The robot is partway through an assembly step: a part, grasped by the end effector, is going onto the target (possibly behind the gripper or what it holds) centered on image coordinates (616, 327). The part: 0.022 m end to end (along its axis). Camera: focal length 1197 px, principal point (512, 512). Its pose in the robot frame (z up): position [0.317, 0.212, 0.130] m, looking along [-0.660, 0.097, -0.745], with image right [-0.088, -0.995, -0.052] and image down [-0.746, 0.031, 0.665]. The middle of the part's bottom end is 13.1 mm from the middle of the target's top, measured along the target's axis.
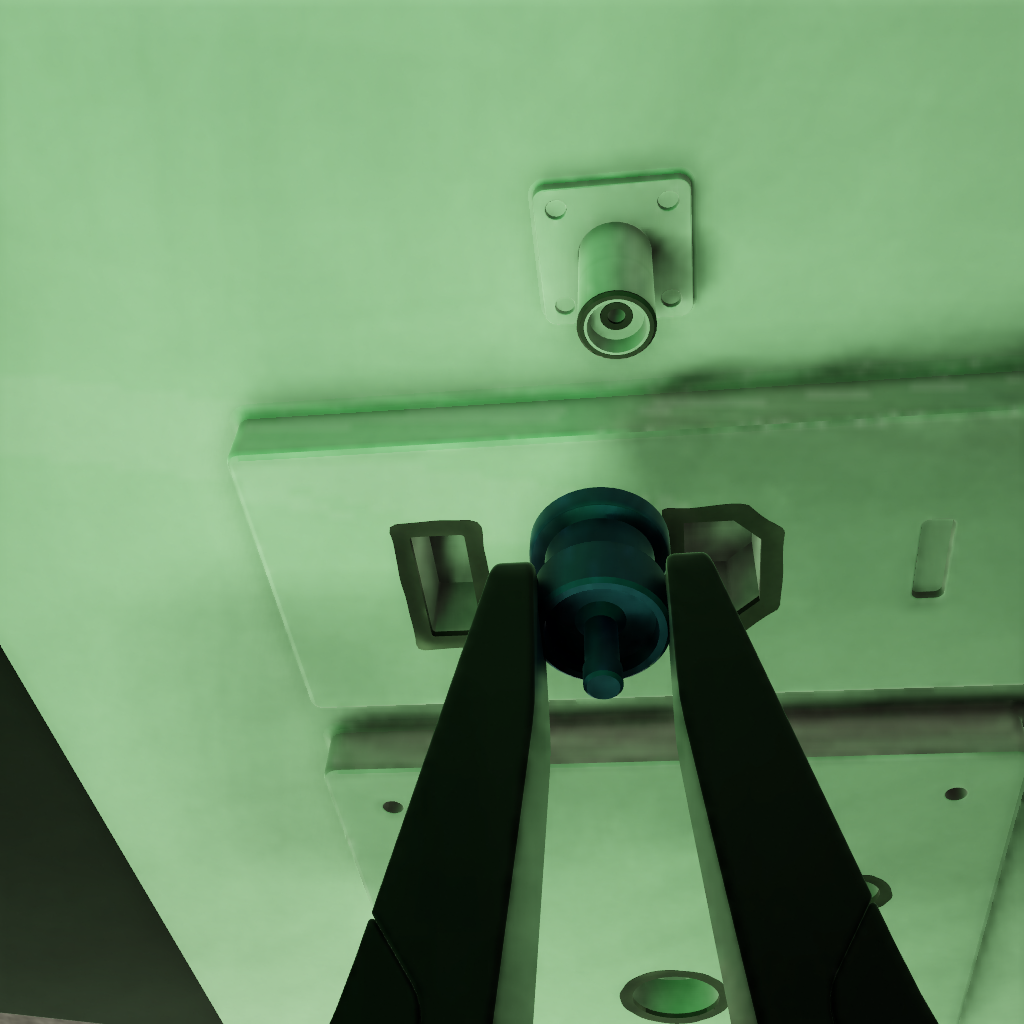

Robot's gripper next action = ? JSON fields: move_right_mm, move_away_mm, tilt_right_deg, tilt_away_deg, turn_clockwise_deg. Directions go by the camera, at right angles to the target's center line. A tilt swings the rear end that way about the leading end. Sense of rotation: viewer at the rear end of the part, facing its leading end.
{"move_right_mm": 2.1, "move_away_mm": -18.0, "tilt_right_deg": -1, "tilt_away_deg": 6, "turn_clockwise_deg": 0}

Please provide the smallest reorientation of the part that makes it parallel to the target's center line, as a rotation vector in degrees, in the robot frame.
[-1, -6, 0]

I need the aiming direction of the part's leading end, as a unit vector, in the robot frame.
[-0.10, 0.01, -0.99]

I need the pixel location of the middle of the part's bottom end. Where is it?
(599, 539)

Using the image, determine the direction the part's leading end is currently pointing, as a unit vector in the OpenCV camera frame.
[0.05, -0.59, 0.81]

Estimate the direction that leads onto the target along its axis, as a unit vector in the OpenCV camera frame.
[0.05, -0.66, 0.75]

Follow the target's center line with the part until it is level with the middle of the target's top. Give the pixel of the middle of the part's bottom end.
(599, 461)

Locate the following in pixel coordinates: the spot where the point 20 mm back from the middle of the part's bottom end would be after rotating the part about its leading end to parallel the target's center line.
(599, 685)
